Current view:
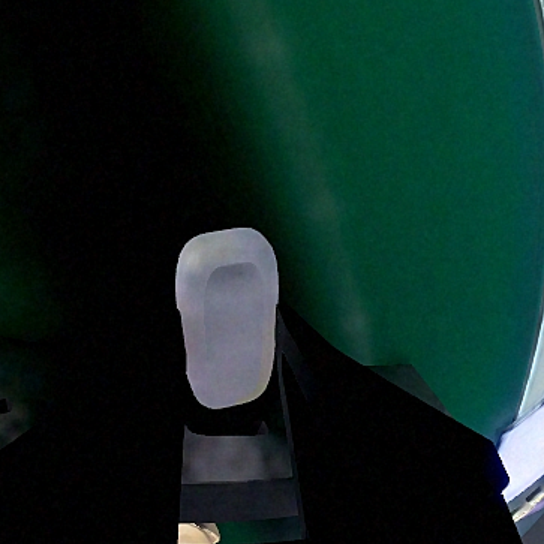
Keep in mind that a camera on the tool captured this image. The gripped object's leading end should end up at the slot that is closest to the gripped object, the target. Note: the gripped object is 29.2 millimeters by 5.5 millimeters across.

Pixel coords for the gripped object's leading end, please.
(231, 402)
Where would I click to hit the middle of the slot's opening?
(228, 428)
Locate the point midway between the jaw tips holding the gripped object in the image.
(229, 321)
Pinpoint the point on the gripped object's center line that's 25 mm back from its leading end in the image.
(230, 356)
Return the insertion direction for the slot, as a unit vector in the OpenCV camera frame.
[-0.23, 0.91, 0.35]
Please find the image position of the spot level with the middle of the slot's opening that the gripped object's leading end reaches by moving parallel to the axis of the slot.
(226, 416)
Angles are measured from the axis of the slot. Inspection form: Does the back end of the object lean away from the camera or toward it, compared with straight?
The back end leans 12° toward the camera.
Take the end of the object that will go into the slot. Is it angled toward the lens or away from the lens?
Away from the lens
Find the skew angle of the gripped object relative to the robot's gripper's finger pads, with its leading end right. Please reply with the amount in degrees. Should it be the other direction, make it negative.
-1
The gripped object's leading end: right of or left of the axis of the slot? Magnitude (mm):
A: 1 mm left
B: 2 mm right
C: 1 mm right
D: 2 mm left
D
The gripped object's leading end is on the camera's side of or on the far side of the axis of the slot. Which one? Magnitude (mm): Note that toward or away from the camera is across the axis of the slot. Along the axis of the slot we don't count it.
6 mm to the far side
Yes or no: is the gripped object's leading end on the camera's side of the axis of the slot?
no
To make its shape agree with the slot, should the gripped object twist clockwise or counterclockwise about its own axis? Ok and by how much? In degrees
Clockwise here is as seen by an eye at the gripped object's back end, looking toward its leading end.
5 degrees clockwise
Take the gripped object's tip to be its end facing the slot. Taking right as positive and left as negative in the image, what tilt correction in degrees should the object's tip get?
-12°
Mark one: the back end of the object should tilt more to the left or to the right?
right
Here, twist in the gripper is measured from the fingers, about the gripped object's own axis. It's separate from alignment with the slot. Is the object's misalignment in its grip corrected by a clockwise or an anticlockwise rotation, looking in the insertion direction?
Clockwise
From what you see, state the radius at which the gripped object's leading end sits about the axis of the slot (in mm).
6
